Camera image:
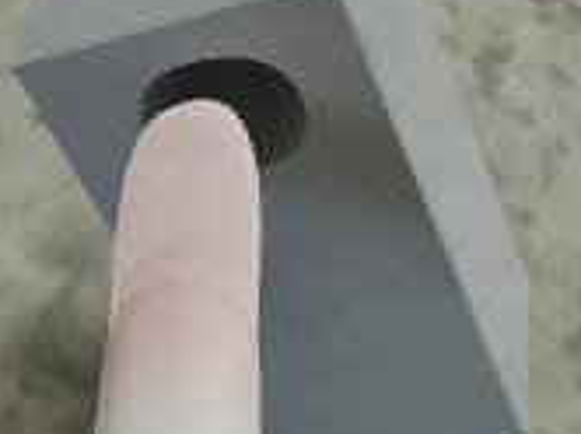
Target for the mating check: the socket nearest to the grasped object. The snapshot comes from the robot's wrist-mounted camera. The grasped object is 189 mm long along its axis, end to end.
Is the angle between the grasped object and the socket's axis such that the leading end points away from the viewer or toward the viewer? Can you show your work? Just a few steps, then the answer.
If it were straight, the grasped object would be seen about 39° from end-on
It's seen about 35° from end-on
Its rear end leans 39 - 35 = 4° toward the viewer, so its leading end points away from the viewer
Final answer: away
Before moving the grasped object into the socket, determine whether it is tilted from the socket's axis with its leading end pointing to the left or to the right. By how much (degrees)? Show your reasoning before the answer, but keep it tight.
Leading end at [194, 122]
30 mm back along its center line: [181, 351]
If it were straight, that would be at [142, 366]
The difference has a component of 35.7 px to the right
At about 13.09 px/mm, that's 35.7 / 13.09 = 2.7 mm
Its rear end leans asin(2.7 / 30) = 5° that way, so its leading end points to the left
Final answer: 5° left
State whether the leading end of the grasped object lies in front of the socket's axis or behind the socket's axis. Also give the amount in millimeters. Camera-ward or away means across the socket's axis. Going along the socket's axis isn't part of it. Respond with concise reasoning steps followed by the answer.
Leading end at [194, 122], socket at [223, 117]
Gap along the axis ≈ 0.7 mm
Pushed straight in, it lands at [195, 117]
Its miss has a component of 5.8 px away from the viewer
Scale that way ≈ 8.88 px/mm
Offset = 5.8 / 8.88 = 0.7 mm
Final answer: 0.7 mm behind
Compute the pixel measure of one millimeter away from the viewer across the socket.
8.9
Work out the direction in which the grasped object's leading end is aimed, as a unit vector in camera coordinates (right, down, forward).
[-0.01, -0.72, 0.69]
